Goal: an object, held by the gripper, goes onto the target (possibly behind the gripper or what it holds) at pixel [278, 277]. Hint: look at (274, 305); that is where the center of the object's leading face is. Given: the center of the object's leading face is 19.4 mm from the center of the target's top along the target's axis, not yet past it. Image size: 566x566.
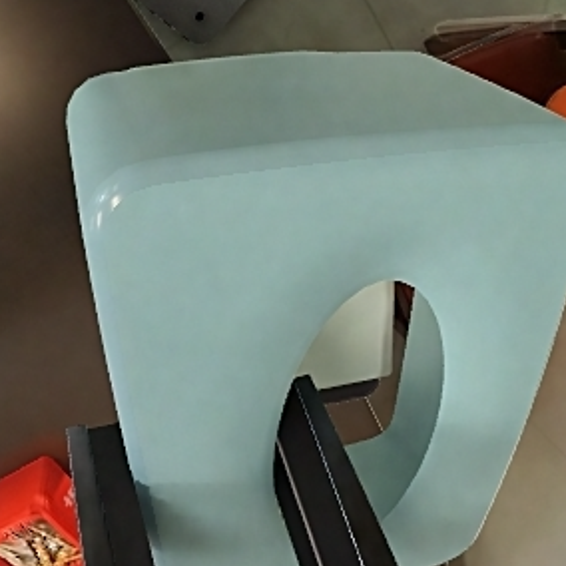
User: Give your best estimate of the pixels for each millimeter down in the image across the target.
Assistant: 2.6
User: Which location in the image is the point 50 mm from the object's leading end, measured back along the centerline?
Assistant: (335, 404)
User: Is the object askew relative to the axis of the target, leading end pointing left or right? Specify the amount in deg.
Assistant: left, 6 degrees
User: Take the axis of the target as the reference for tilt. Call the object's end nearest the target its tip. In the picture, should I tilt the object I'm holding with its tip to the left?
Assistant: No
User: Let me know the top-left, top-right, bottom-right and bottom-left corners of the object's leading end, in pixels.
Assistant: (60, 79), (441, 50), (393, 435), (138, 496)
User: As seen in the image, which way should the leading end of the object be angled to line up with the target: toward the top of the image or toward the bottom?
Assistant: bottom
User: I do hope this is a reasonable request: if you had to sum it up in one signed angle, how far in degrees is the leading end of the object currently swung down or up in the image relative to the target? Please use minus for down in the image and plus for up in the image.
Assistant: +10°
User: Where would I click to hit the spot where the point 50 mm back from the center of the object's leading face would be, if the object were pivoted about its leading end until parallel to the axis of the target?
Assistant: (319, 380)
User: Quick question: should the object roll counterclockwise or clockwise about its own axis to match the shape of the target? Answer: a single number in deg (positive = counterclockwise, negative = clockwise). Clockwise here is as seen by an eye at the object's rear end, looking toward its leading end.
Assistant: 1
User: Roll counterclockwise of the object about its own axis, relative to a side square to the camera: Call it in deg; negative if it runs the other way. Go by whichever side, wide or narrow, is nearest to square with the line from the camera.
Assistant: -26
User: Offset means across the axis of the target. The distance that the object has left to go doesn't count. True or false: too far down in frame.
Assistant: True
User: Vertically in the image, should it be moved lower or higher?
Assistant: Higher
